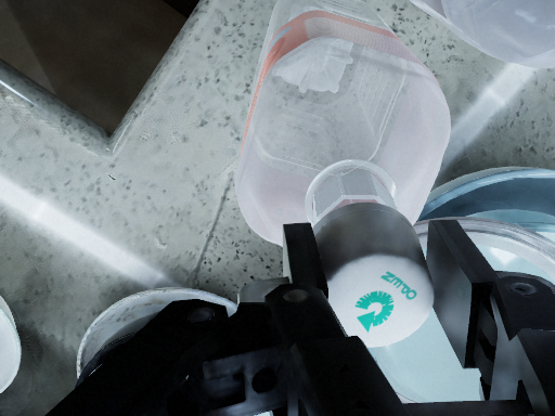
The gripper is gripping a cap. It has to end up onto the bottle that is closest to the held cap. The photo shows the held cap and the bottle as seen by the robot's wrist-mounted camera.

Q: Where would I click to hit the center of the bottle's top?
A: (357, 233)
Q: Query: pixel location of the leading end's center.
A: (360, 252)
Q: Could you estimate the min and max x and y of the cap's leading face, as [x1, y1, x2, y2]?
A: [303, 201, 418, 299]
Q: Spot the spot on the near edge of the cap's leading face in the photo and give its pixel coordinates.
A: (349, 203)
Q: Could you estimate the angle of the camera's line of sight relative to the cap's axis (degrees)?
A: 34
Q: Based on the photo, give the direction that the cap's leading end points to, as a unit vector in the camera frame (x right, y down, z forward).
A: [-0.04, -0.48, 0.87]
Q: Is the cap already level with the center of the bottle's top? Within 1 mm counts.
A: no
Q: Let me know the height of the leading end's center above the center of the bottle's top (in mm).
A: 20
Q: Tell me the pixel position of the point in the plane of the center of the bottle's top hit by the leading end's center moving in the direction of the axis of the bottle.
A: (353, 221)
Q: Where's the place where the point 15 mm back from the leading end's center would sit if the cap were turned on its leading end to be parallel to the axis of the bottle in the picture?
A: (366, 280)
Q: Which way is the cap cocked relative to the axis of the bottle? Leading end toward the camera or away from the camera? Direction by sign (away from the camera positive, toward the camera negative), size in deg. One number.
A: -5
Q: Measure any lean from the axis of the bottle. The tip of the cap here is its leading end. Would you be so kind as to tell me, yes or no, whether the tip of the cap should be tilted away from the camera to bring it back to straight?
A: Yes
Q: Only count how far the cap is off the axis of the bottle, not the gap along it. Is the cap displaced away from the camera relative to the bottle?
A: No
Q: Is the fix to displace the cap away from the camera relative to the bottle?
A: Yes
